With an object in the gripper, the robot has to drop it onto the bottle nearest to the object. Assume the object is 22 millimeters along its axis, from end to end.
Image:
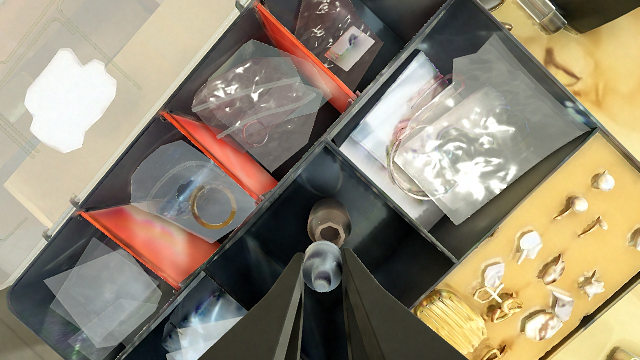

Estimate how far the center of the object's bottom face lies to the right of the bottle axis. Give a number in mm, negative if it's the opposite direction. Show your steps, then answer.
Leading end at [323, 259], bottle at [329, 236]
Gap along the axis ≈ 2.6 mm
Pushed straight on, it lands at [323, 257]
Its miss has a component of 5.2 px left
Scale that way ≈ 2.33 px/mm
Offset = 5.2 / 2.33 = 2.2 mm
So: -2.2

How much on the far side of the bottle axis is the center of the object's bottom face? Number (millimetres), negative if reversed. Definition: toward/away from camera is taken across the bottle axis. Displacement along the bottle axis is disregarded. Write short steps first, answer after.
Leading end at [323, 259], bottle at [329, 236]
Gap along the axis ≈ 2.6 mm
Pushed straight on, it lands at [323, 257]
Its miss has a component of 20.6 px to the far side
Scale that way ≈ 2.26 px/mm
Offset = 20.6 / 2.26 = 9.1 mm
So: 9.1

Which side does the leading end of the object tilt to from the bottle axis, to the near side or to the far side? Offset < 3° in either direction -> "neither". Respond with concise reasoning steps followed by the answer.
If it were straight, the object would be seen about 22° from end-on
It's seen about 22° from end-on
Its tail end leans 22 - 22 = 0°
So: neither

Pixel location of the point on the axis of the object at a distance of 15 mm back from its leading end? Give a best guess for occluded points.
[322, 275]

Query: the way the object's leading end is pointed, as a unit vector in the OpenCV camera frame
[0.04, -0.09, 1.00]

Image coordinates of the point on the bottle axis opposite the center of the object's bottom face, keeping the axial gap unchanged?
[329, 238]

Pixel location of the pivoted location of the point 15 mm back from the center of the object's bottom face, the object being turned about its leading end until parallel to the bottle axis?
[322, 275]
